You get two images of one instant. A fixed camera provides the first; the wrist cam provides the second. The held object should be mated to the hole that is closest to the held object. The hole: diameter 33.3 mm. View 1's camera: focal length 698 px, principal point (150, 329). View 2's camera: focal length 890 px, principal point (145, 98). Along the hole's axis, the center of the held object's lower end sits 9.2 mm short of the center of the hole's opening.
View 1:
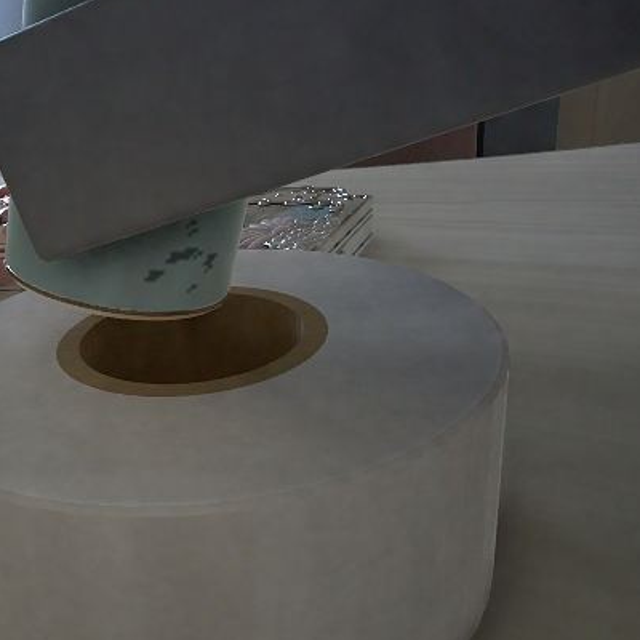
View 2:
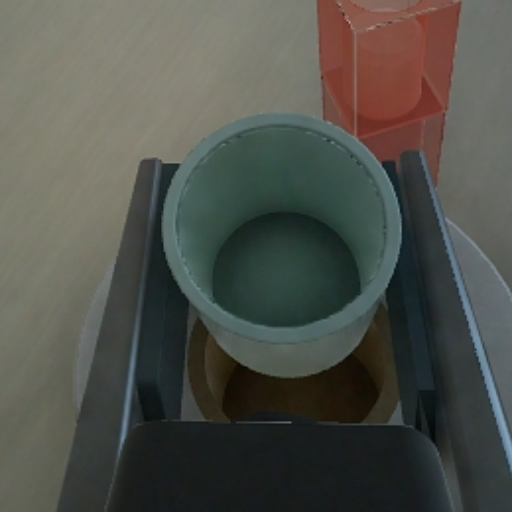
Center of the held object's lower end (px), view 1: (117, 280)
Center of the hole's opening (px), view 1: (189, 332)
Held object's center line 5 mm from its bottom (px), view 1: (122, 247)
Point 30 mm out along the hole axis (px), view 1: (166, 125)
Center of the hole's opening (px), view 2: (293, 356)
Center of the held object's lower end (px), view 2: (285, 287)
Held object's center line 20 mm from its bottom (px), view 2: (283, 264)
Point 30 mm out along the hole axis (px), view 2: (283, 284)
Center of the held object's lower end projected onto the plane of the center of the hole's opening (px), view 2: (288, 308)
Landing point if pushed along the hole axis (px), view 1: (126, 338)
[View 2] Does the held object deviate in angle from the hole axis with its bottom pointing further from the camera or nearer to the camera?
Further
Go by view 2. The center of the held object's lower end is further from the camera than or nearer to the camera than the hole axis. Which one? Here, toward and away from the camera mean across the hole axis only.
Further
